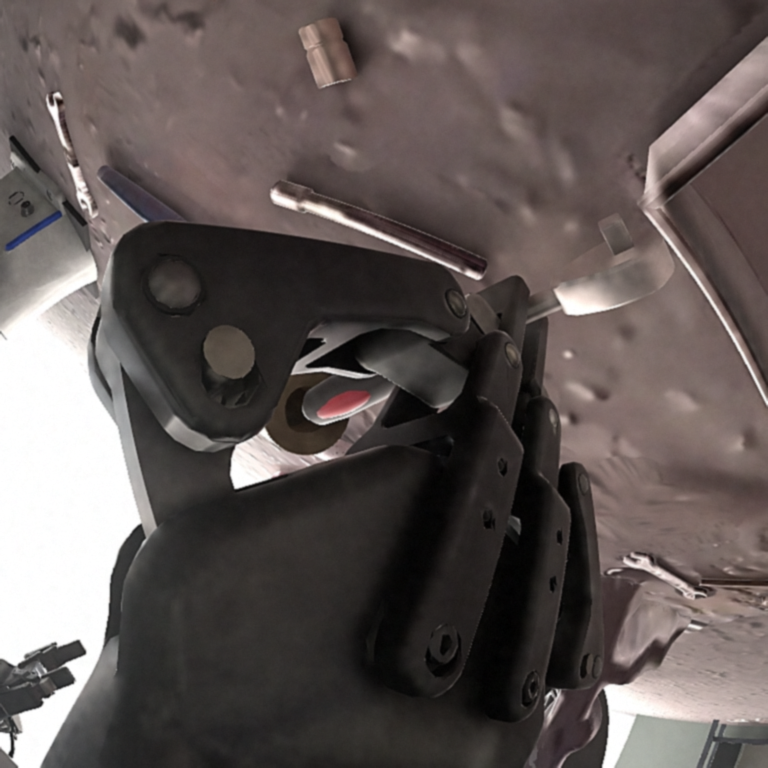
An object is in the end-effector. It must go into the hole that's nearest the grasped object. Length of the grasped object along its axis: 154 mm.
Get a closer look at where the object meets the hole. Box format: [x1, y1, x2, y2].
[290, 360, 430, 500]
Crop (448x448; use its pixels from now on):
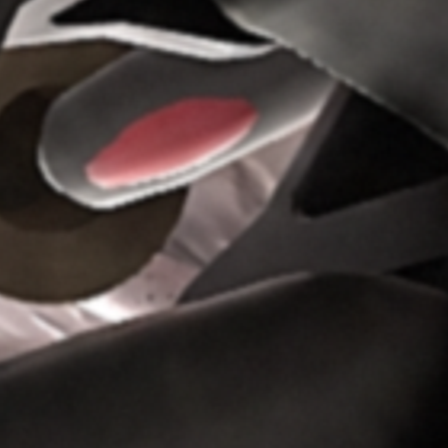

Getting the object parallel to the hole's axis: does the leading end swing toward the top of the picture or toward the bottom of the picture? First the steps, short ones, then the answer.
Leading end at (66, 160)
30 mm back along its center line: (196, 99)
If it were straight, that would be at (134, 171)
The difference has a component of 82.3 px toward the top of the picture
At about 8.03 px/mm, that's 82.3 / 8.03 = 10.2 mm
Its rear end leans asin(10.2 / 30) = 20° that way, so its leading end points toward the bottom of the picture
=> up

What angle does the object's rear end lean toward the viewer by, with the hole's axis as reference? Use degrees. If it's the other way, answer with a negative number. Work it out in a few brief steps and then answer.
Leading end at (66, 160)
30 mm back along its center line: (196, 99)
If it were straight, that would be at (134, 171)
The difference has a component of 57.8 px away from the viewer
At about 7.51 px/mm, that's 57.8 / 7.51 = 7.7 mm
Its rear end leans asin(7.7 / 30) = 15° that way, so its leading end points toward the viewer
=> -15
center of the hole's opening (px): (56, 158)
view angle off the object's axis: 37°
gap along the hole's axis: 5.0 mm
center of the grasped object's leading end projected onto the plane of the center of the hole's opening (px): (56, 158)
